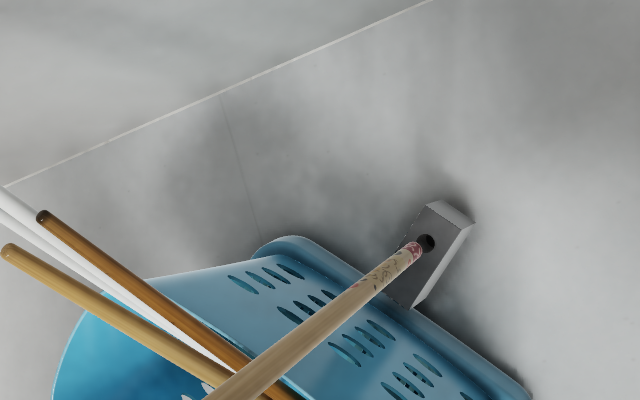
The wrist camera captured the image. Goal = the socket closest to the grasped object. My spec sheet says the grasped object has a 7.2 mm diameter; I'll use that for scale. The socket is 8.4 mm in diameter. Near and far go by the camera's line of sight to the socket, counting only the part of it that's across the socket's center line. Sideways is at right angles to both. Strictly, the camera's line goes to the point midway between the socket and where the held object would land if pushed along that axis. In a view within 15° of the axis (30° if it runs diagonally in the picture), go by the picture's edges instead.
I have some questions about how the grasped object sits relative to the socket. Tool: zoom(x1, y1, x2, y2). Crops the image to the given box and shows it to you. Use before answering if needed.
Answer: zoom(390, 180, 490, 280)
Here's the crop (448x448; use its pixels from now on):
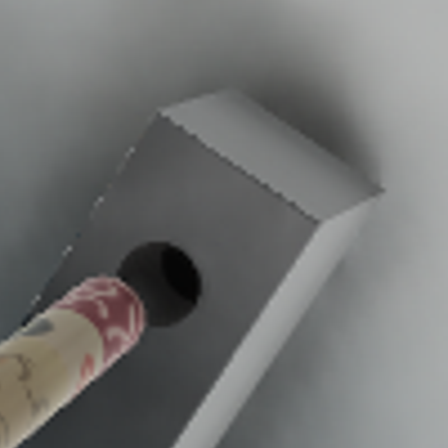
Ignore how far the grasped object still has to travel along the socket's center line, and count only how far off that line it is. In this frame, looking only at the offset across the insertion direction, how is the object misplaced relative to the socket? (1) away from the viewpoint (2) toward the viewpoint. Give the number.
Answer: 2
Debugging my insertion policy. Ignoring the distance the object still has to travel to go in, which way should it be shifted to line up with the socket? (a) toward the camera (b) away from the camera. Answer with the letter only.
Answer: b
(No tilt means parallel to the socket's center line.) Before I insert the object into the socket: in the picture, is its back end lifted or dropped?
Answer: Dropped
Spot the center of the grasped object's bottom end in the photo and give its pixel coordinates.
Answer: (108,313)
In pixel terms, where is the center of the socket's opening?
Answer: (158,284)
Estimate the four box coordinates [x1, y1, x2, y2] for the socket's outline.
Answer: [116, 241, 200, 327]
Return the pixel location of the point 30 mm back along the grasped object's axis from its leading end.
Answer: (17,387)
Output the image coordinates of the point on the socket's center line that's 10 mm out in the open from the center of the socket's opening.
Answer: (129,298)
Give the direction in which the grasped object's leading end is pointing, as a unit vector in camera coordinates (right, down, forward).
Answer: [0.38, -0.14, 0.92]
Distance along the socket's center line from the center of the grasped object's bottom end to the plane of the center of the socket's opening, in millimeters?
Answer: 22.9 mm
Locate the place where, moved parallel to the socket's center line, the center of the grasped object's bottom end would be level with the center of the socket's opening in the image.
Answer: (176,279)
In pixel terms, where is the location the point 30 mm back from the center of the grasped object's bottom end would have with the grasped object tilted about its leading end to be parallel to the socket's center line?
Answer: (4,364)
